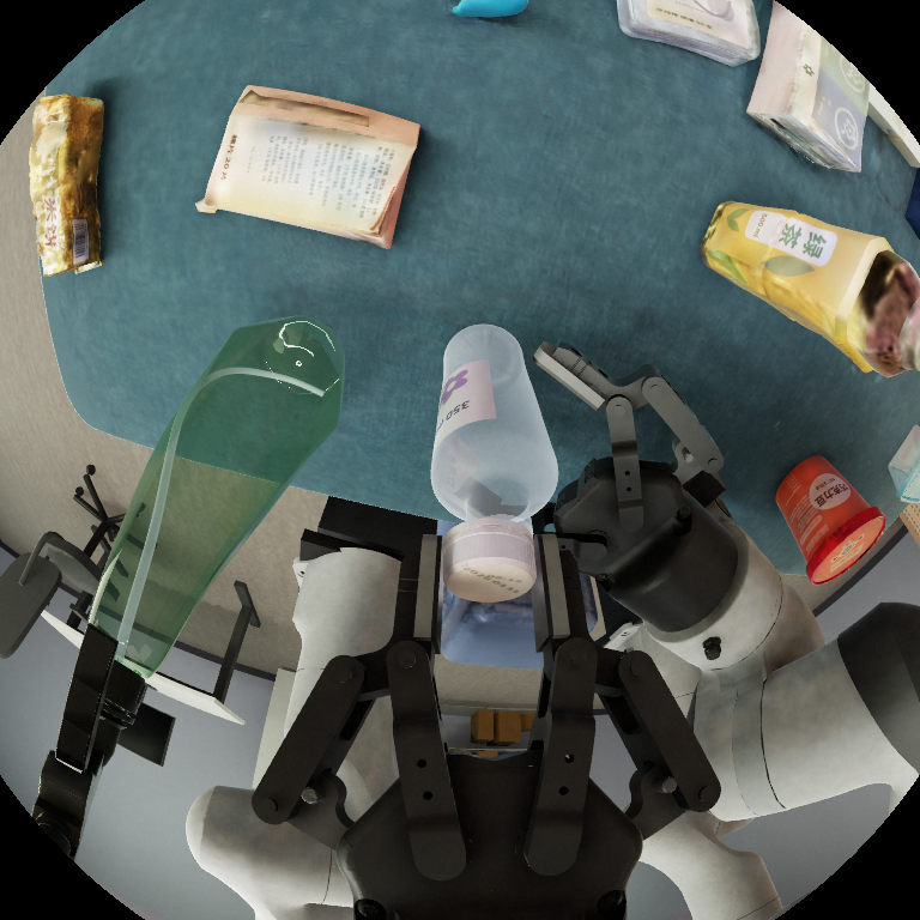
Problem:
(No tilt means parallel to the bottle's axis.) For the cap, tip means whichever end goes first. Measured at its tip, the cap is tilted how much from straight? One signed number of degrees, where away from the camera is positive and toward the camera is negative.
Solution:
-5°
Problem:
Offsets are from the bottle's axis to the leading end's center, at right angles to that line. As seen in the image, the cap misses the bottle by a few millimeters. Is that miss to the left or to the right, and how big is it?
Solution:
To the left, 4.3 mm
